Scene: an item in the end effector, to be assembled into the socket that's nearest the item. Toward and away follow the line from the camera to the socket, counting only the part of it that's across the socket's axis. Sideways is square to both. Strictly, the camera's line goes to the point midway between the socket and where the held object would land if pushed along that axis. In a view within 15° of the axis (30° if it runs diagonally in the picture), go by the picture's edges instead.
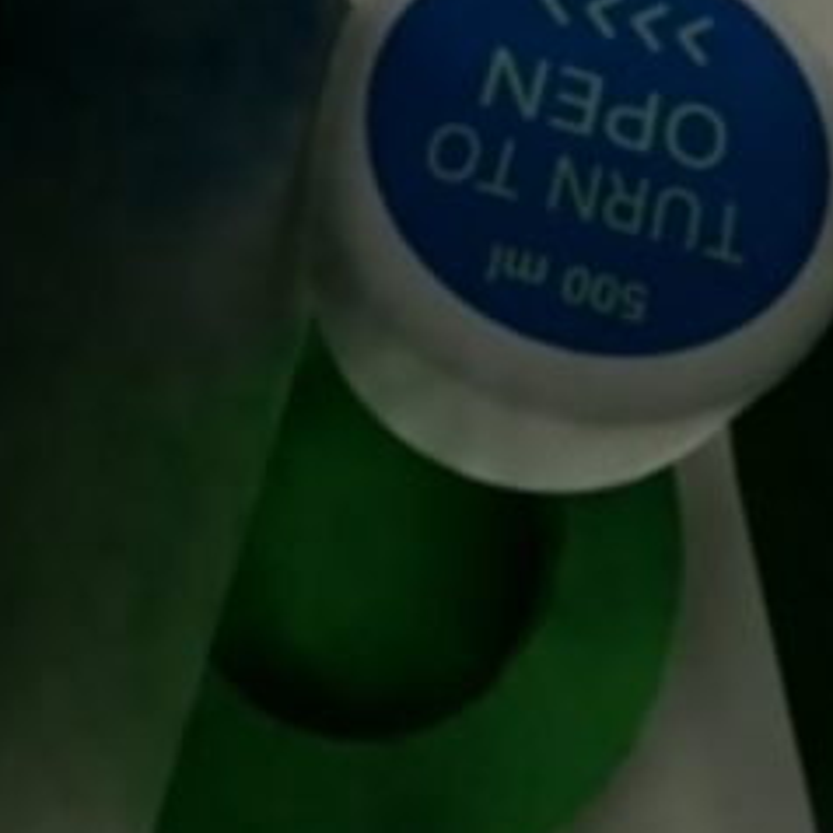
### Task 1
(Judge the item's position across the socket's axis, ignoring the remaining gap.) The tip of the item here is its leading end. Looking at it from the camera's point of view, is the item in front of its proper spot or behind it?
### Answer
behind
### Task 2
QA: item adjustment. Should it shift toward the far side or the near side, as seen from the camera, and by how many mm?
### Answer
Near side, 12.4 mm
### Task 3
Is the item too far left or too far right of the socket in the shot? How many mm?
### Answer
Right, 3.8 mm
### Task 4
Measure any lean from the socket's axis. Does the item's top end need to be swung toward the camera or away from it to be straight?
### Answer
The top end needs to be swung away from the camera.
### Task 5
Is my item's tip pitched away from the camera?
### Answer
Yes.
